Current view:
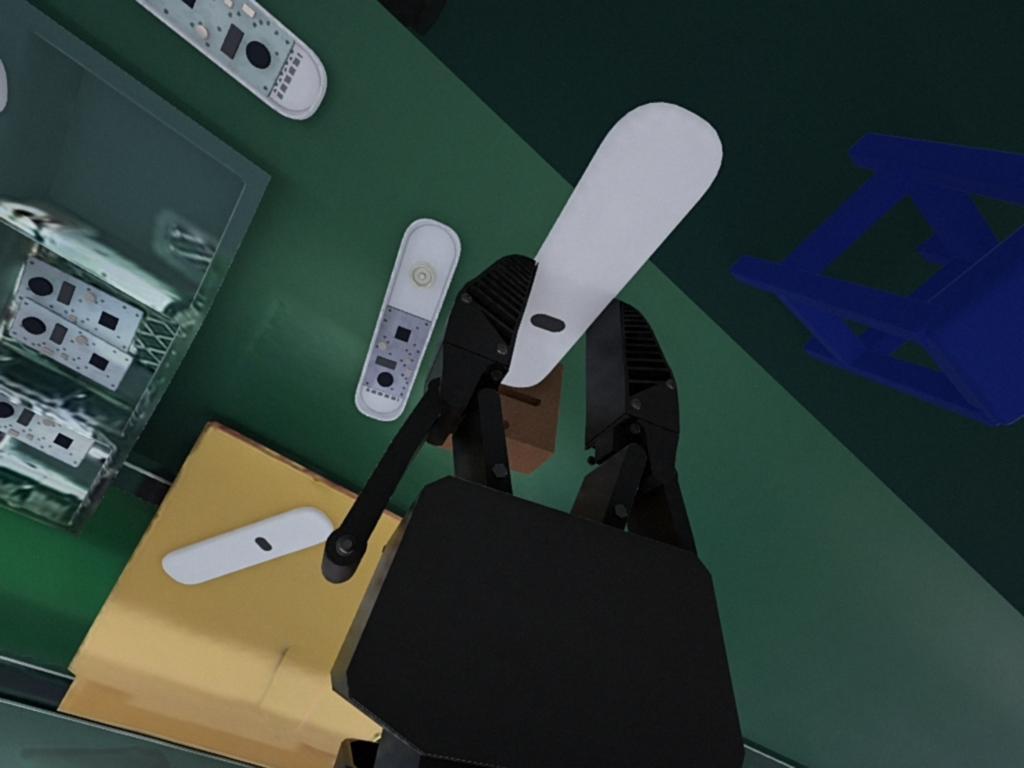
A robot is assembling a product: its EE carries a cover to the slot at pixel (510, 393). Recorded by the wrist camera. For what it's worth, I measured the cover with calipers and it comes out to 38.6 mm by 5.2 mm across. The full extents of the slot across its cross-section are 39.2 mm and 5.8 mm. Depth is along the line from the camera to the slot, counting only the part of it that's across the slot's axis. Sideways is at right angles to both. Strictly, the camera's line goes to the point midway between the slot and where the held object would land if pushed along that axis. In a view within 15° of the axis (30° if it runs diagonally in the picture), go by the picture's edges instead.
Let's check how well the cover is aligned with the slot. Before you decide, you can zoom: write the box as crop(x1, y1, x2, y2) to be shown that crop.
crop(400, 170, 680, 450)
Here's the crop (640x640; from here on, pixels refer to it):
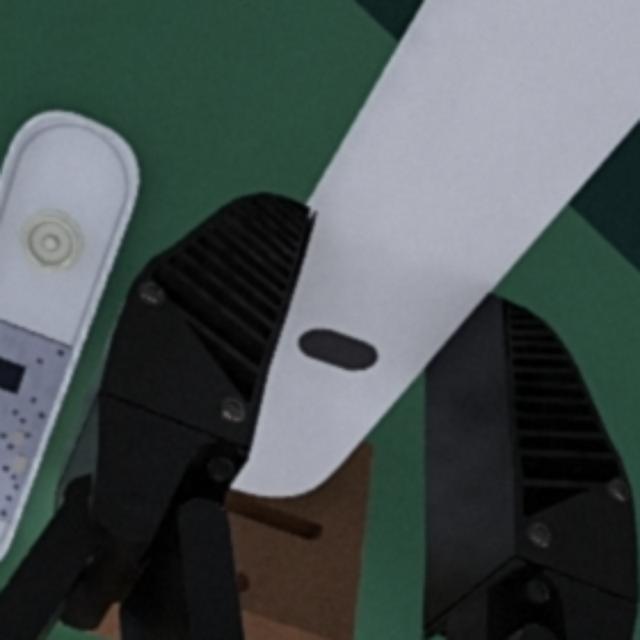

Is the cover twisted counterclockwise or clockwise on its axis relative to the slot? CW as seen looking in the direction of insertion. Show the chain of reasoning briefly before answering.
Across its leading end, its midline runs from (195, 473) to (271, 495)
Matched to the slot, that would run from (196, 470) to (270, 498)
So it's rolled about 5° counterclockwise
So: counterclockwise

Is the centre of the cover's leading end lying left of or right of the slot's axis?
left

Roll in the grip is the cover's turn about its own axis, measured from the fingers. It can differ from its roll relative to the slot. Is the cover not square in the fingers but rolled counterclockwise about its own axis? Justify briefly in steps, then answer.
Across its leading end, its midline runs from (195, 473) to (271, 495)
Square in the fingers, that would run from (196, 470) to (270, 498)
So it's rolled about 6° counterclockwise
So: yes

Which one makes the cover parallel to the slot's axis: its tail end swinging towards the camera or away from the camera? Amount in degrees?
0°

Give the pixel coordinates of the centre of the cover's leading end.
(233, 484)

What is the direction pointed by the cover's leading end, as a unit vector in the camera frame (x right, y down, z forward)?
[-0.38, 0.49, 0.79]

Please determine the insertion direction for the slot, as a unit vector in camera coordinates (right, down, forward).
[-0.37, 0.50, 0.78]

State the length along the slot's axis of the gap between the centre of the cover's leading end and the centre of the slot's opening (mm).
3.9

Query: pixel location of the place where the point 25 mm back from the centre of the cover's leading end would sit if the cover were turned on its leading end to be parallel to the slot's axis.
(272, 429)

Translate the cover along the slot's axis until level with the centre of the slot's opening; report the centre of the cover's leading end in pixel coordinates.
(228, 492)

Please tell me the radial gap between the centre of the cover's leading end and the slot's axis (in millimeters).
7.4
